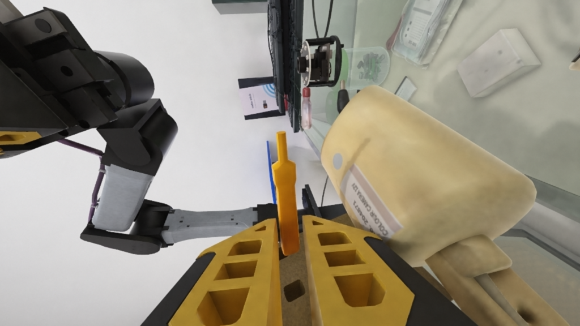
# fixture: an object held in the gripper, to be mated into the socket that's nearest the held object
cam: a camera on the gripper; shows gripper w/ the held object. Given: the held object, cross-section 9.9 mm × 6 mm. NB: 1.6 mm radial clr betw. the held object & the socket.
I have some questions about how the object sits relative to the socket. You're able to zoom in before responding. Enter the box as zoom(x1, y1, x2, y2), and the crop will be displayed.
zoom(220, 170, 360, 310)
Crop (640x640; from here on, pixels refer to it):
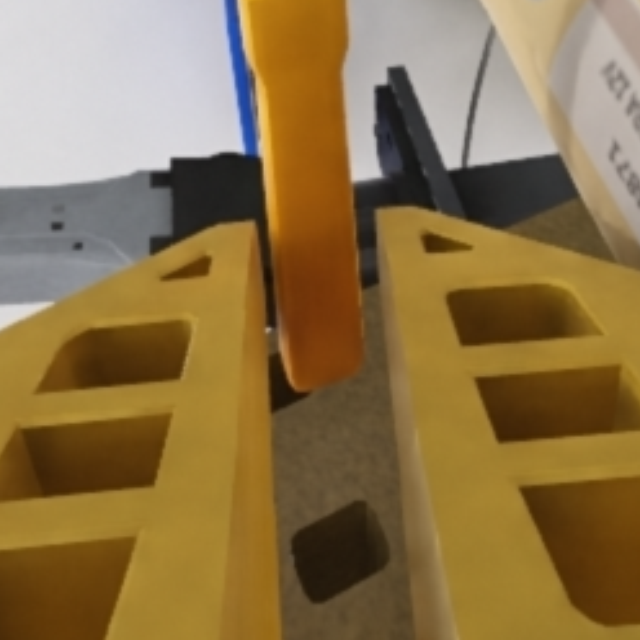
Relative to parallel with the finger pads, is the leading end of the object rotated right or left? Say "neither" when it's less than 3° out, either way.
neither
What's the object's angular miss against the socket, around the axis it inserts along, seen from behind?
6.6 degrees clockwise
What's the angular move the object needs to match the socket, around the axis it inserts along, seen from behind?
6.6 degrees counterclockwise
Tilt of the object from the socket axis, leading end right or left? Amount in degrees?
0.0°
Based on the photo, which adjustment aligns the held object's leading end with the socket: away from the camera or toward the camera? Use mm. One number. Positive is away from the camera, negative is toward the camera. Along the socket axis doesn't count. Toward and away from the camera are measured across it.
-6.4
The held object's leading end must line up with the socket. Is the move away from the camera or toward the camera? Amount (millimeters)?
toward, 6.4 mm
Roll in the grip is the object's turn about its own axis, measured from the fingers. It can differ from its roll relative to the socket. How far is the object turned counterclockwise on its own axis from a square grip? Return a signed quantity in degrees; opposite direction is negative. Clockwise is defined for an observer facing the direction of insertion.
13.9
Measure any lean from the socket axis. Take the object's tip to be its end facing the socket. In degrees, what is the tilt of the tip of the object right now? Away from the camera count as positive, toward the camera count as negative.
-3.1°
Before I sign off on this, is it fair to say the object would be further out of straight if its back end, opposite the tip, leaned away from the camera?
Yes
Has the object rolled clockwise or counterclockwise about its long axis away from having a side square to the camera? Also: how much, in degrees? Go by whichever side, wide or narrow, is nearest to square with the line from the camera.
counterclockwise, 12.7°
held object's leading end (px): (323, 365)
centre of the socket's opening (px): (340, 549)
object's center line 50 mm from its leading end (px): (293, 27)
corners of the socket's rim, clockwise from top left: (283, 538), (367, 494), (397, 561), (309, 610)
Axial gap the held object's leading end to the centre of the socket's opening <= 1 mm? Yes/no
no
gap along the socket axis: 34.5 mm
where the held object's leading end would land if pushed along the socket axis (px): (335, 499)
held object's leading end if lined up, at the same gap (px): (328, 418)
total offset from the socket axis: 6.4 mm
